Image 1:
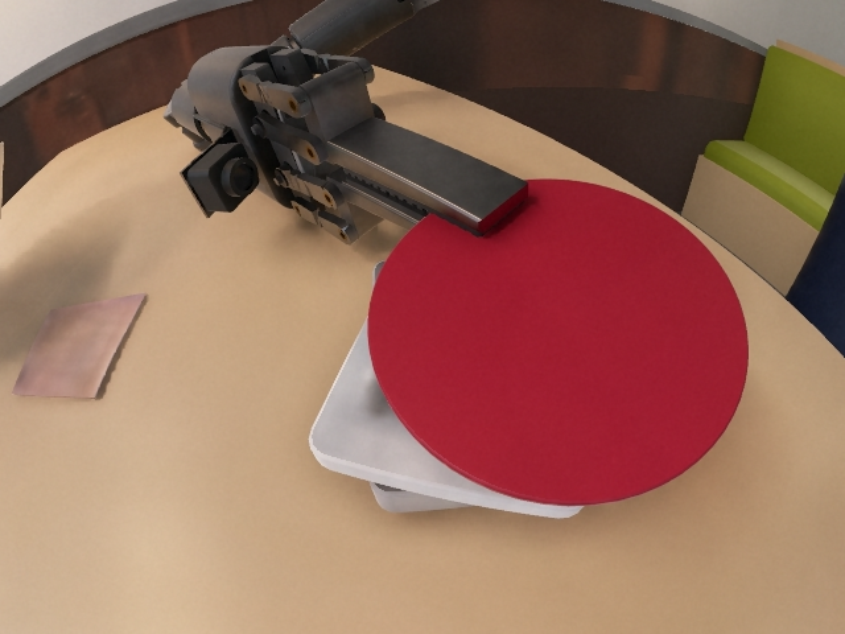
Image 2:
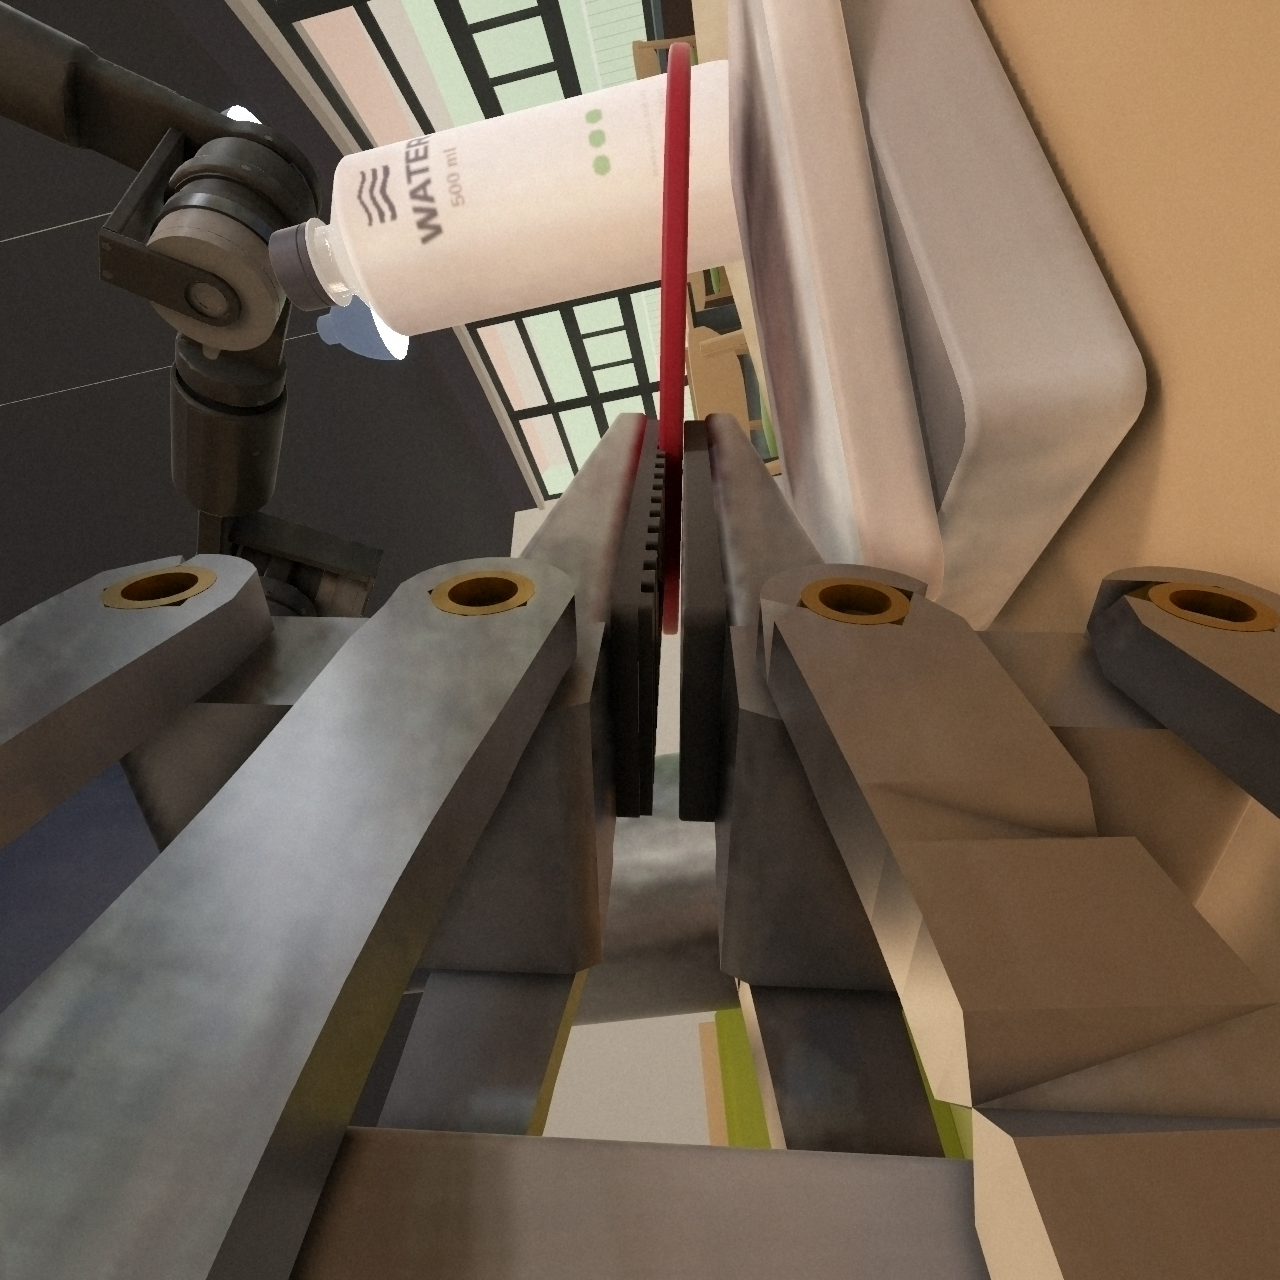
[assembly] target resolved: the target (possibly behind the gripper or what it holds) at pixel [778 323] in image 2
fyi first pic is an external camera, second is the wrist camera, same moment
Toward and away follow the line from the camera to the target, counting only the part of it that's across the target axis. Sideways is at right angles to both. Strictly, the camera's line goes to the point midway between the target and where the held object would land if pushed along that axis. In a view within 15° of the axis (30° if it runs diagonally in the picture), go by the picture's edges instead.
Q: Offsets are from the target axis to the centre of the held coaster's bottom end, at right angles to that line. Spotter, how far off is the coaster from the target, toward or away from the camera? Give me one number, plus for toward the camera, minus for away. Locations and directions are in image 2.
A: -20 mm
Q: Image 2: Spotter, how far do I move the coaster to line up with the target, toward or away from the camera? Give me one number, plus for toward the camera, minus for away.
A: +20 mm
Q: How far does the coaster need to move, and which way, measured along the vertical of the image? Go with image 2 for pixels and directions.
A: 5 mm toward the top
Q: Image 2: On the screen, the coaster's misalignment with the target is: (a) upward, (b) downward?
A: (b) downward
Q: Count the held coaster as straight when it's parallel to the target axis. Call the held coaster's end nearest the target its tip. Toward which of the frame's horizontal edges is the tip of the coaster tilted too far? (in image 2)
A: Toward the bottom edge
